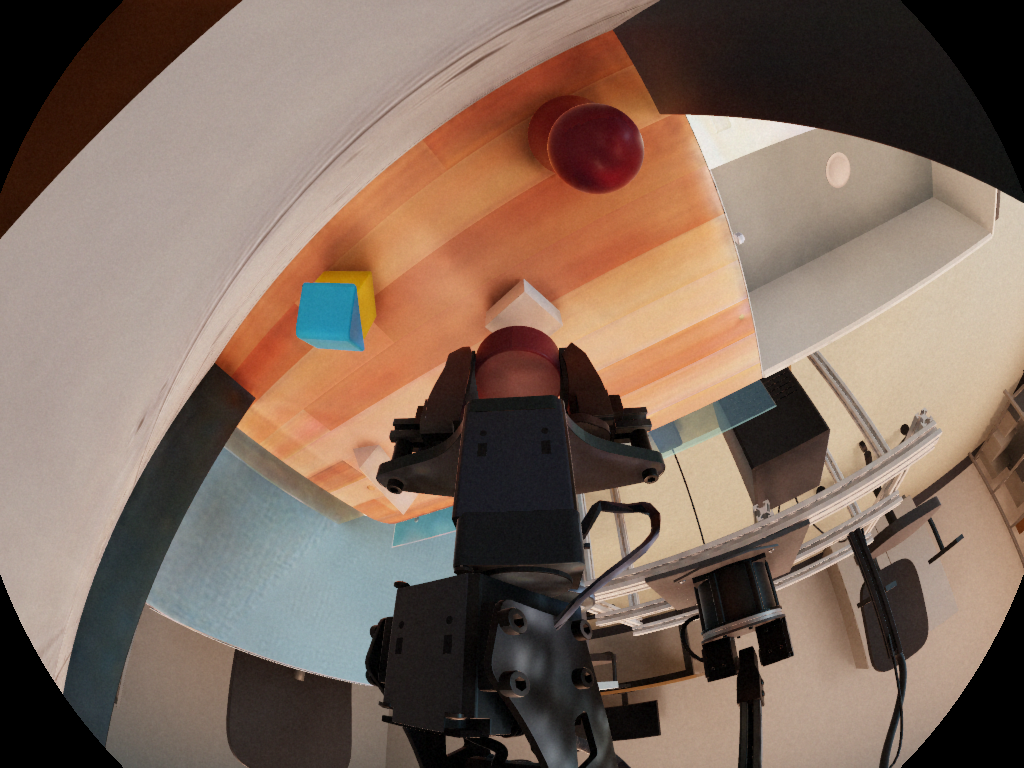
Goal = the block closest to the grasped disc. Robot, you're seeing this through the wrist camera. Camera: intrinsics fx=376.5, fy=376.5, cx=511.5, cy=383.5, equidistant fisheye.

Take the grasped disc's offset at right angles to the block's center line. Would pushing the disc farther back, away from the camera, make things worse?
Yes

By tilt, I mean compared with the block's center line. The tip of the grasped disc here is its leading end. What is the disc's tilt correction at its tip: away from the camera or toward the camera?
The tip needs 2° toward the camera.

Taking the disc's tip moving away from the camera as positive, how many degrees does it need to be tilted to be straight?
-2°

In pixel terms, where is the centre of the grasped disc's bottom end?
[517, 361]

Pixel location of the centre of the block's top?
[524, 326]

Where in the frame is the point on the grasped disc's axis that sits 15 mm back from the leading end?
[518, 381]

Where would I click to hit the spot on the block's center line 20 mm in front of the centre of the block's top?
[525, 349]

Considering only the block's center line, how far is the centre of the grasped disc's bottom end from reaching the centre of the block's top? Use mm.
25.7 mm

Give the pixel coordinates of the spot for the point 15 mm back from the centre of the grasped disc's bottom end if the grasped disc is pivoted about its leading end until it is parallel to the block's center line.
[518, 382]

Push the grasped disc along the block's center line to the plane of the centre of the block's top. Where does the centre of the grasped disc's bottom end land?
[517, 331]

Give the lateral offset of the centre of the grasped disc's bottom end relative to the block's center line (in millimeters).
4.7 mm
